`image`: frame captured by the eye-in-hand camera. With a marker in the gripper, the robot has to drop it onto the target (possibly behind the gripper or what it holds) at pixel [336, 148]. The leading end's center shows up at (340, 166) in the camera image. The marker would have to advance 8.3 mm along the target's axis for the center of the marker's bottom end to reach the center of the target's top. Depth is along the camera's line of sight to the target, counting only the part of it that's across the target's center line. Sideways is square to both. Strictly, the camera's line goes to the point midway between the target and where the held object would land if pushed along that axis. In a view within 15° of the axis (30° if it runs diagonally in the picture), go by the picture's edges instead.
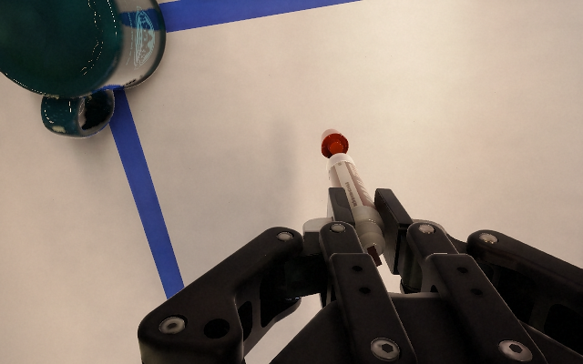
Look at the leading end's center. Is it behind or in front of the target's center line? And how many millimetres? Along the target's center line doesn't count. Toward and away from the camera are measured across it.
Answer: Behind, 9.0 mm
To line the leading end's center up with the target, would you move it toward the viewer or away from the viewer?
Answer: Toward
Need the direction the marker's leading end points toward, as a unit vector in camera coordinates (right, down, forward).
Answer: [0.00, -0.35, 0.94]
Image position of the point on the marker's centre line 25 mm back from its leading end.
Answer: (345, 179)
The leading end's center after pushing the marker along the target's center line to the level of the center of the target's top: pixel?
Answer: (338, 162)
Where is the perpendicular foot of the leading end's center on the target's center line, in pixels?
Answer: (337, 152)
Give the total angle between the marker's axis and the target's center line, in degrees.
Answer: 1°
